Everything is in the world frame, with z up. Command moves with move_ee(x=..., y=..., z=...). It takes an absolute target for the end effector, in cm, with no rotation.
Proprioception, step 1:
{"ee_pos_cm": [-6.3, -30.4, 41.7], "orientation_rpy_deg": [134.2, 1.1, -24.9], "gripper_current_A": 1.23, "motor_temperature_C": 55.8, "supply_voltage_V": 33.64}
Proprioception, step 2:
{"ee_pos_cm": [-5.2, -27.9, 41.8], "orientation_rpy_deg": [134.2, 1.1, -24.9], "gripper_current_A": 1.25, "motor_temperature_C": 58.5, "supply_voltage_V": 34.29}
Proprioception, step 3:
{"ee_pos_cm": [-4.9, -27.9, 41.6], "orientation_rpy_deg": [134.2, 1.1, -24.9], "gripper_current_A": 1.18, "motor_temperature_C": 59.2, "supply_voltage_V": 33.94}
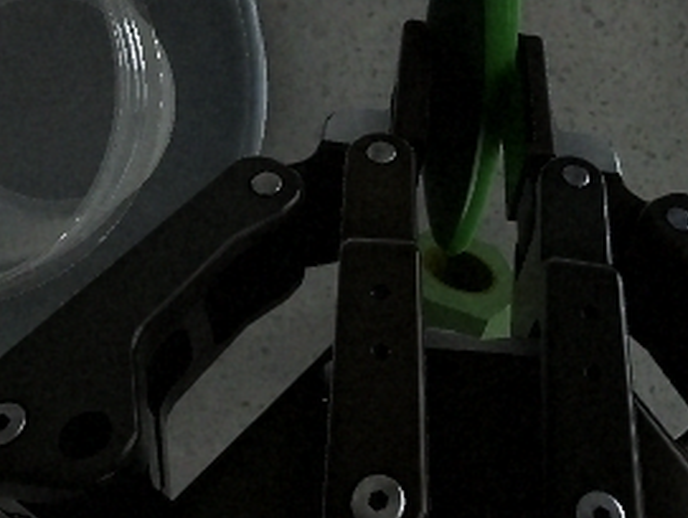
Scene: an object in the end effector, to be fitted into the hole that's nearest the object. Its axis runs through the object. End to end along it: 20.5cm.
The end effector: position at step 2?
[-5.2, -27.9, 41.8]

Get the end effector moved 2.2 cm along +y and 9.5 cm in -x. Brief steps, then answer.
Now at [-4.9, -27.9, 41.6]
Move by [-9.5, 2.2, 0.0]
x: -4.9 - 9.5 = -14.4
y: -27.9 + 2.2 = -25.7
z: 41.6 + 0.0 = 41.6
Final answer: move_ee(x=-14.4, y=-25.7, z=41.6)

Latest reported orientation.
[134.2, 1.1, -24.9]
